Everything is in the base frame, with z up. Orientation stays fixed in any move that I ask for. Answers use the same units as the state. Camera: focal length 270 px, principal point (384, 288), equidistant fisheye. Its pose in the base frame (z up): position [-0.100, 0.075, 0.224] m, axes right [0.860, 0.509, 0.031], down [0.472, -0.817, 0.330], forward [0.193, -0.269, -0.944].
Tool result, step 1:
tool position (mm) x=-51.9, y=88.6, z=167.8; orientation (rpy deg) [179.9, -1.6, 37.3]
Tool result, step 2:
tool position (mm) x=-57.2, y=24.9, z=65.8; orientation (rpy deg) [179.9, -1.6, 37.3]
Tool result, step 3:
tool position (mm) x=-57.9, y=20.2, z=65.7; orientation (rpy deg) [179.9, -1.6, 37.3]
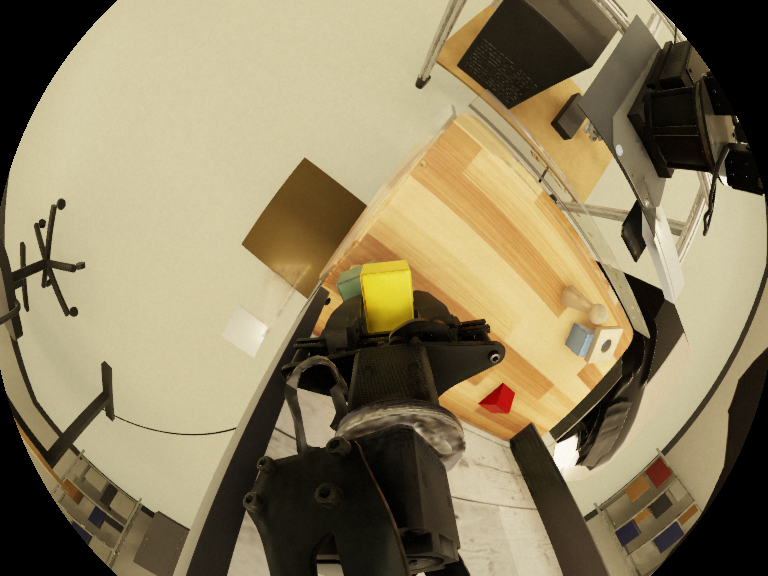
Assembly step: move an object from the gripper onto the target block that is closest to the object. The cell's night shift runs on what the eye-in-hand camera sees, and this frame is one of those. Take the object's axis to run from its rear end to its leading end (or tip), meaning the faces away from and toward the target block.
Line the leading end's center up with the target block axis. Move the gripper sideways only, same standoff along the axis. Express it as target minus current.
x=-18.1, y=-4.4, z=0.0
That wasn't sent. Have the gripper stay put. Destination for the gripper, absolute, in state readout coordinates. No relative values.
x=-57.9, y=20.2, z=65.7
